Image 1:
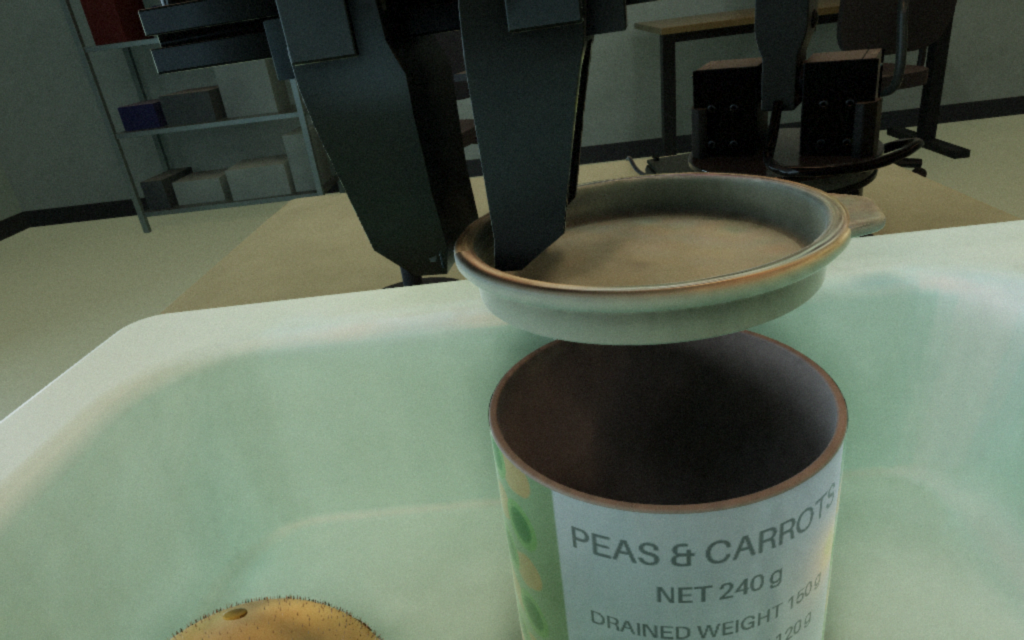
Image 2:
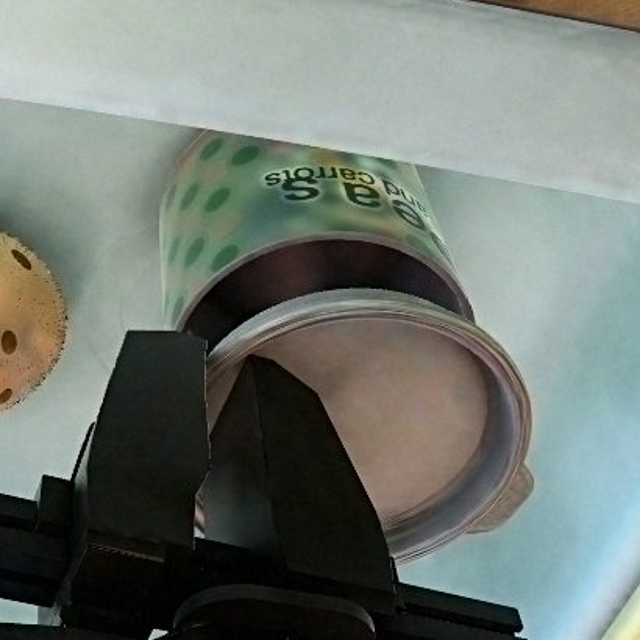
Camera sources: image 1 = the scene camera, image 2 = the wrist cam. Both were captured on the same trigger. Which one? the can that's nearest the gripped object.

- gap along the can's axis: 22 mm
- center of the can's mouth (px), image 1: (658, 393)
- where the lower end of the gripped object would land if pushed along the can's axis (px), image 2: (324, 344)
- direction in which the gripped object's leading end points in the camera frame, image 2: [-0.06, -0.62, 0.78]
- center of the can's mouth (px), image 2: (322, 365)
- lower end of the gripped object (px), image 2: (341, 419)

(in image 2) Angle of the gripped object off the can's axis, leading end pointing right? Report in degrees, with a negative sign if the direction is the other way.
0
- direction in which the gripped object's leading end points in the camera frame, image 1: [0.13, 0.90, 0.41]
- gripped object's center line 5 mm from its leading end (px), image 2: (345, 438)
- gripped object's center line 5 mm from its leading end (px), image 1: (642, 243)
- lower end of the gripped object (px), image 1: (643, 269)
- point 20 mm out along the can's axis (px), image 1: (655, 293)

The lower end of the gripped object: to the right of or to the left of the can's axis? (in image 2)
right

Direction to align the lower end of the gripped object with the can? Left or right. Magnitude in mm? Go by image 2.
1 mm left
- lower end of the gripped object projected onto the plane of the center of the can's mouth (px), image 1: (647, 379)

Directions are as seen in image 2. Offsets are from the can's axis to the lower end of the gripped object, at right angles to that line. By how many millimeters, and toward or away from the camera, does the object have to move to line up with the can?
5 mm away from the camera.

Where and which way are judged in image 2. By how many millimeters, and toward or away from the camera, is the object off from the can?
5 mm toward the camera.

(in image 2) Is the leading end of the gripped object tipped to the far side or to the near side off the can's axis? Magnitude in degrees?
1° to the far side

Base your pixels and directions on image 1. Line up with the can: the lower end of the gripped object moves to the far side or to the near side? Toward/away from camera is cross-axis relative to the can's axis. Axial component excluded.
near side

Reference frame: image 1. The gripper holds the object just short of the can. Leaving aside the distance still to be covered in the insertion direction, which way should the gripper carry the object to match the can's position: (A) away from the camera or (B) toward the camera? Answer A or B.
B
